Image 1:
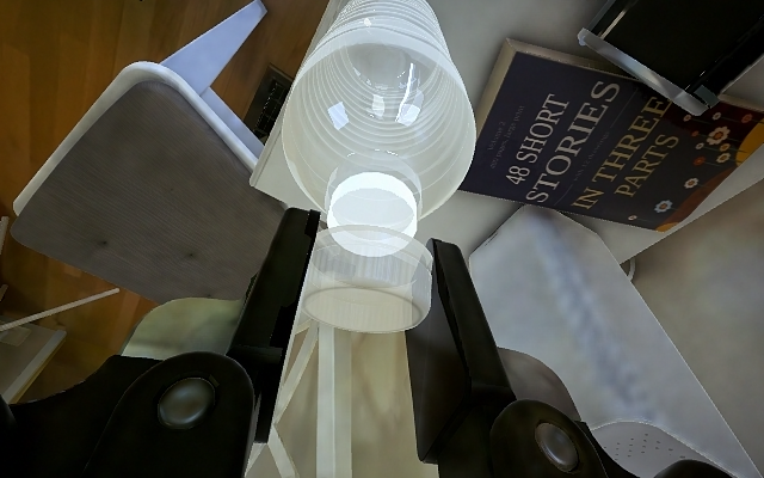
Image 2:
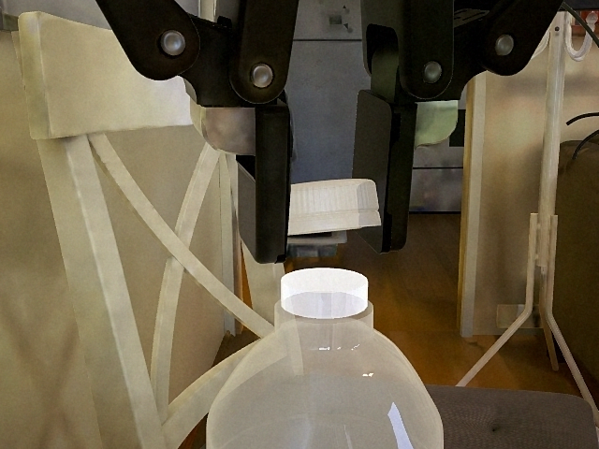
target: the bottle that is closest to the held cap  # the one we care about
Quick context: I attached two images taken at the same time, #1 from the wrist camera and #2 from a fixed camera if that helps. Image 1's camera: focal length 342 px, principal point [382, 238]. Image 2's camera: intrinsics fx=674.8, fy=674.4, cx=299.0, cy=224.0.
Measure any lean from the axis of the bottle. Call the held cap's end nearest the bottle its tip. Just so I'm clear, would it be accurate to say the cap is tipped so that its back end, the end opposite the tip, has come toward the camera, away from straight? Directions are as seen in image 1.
No

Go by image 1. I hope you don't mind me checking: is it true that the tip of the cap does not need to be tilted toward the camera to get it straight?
Yes

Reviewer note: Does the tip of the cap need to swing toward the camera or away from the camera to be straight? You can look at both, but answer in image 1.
The tip needs to swing 15° away from the camera.
